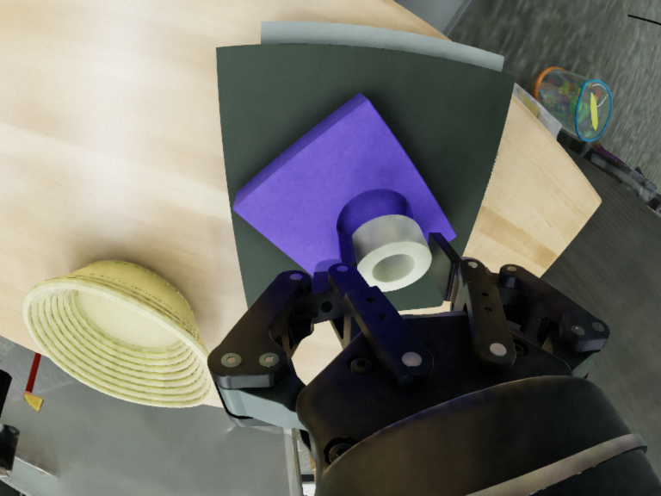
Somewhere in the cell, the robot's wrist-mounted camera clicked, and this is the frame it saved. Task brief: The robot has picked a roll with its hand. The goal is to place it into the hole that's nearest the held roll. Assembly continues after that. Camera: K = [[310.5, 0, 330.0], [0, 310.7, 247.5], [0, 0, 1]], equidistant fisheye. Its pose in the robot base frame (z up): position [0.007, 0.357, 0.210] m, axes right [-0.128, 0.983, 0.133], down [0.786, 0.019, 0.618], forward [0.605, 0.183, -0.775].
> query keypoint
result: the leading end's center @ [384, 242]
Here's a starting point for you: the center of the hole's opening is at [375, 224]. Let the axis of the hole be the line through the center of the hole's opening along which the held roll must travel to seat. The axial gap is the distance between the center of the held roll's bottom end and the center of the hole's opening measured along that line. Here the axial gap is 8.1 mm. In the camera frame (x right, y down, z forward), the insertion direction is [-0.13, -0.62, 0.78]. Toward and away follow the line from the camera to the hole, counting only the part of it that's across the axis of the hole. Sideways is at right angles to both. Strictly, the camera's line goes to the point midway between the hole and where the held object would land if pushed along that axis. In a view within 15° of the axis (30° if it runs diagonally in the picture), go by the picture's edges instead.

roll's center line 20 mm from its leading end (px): [394, 269]
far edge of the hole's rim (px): [387, 250]
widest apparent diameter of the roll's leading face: 75 px
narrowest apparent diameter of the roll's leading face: 49 px
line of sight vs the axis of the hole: 38 degrees
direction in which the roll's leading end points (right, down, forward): [-0.14, -0.74, 0.65]
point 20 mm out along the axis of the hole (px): [385, 245]
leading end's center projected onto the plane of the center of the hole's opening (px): [381, 233]
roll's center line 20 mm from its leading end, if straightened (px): [394, 264]

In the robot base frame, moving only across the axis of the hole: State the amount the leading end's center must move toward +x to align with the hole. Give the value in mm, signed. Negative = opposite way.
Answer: -7

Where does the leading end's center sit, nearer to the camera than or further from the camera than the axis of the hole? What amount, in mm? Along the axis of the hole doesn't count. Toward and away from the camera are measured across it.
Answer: further, 8 mm

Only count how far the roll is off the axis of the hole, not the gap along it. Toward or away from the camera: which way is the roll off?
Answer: Away from the camera

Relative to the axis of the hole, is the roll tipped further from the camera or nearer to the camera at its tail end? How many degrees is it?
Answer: further, 9 degrees

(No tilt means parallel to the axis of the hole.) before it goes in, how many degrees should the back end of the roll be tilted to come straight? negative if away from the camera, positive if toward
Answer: +9°

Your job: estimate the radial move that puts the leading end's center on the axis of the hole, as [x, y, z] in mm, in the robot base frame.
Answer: [-6.7, -4.8, 0.0]

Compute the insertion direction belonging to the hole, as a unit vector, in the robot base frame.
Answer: [0.00, 0.00, -1.00]
